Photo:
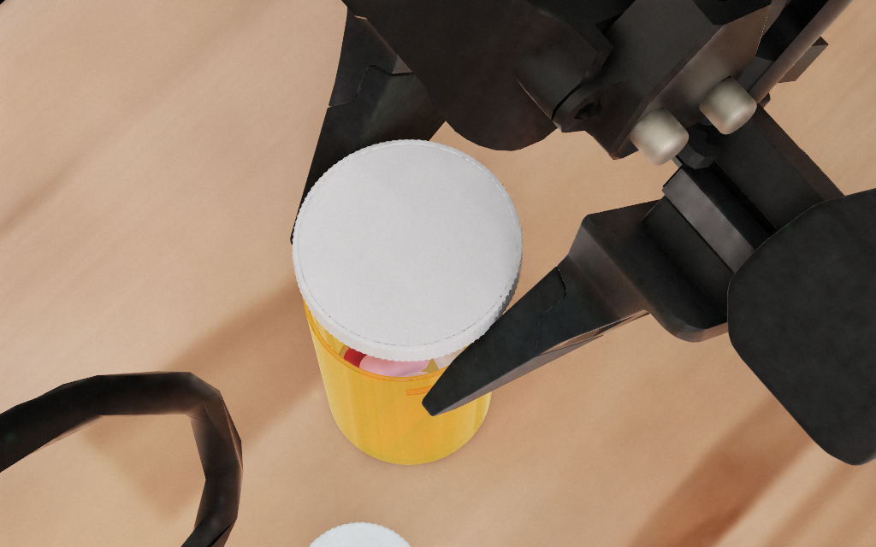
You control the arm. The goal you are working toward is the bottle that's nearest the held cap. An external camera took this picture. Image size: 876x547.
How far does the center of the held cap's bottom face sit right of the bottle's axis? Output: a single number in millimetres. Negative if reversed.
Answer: 1.7
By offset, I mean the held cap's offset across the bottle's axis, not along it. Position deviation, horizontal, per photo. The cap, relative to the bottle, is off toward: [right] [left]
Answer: Right
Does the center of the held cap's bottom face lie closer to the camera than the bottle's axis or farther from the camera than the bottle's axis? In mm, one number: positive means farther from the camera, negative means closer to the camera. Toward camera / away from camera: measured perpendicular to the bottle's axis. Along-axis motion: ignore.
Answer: 0.8
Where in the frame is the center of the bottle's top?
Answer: (402, 286)
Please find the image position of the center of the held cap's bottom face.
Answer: (408, 254)
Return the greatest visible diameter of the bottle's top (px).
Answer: 199 px
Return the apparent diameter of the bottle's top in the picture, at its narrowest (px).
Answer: 182 px
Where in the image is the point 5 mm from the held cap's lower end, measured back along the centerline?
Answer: (407, 245)
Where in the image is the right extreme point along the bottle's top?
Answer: (502, 279)
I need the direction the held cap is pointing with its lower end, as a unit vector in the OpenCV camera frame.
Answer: [0.02, 0.37, 0.93]
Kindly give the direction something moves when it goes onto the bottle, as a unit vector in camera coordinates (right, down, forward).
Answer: [0.01, 0.37, 0.93]
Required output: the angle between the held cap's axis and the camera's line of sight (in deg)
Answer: 23°
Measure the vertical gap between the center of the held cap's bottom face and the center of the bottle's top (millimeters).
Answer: 15.4 mm
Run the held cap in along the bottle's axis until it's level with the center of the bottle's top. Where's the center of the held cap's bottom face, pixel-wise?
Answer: (410, 282)
